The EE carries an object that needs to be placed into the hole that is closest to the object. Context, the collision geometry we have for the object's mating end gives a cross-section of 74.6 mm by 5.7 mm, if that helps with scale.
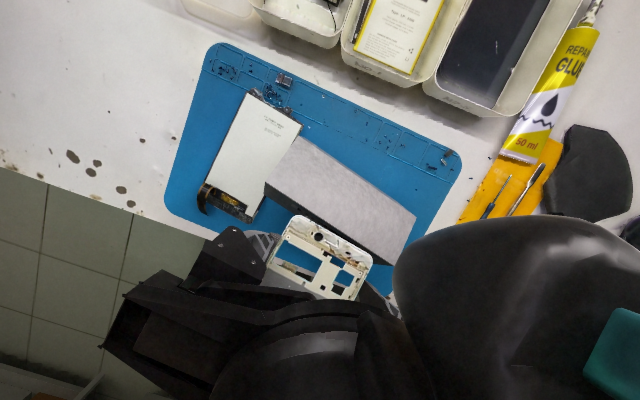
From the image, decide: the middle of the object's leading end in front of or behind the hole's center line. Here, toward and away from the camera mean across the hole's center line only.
In front
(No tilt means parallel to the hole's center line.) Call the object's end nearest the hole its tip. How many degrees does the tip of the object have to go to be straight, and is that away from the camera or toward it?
9.0°, away from the camera
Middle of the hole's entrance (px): (334, 232)
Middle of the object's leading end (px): (335, 234)
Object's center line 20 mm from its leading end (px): (323, 257)
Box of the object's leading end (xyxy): [298, 213, 372, 256]
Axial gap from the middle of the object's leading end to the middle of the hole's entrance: 4.8 mm
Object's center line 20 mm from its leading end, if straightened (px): (323, 257)
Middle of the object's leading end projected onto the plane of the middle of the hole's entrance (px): (338, 229)
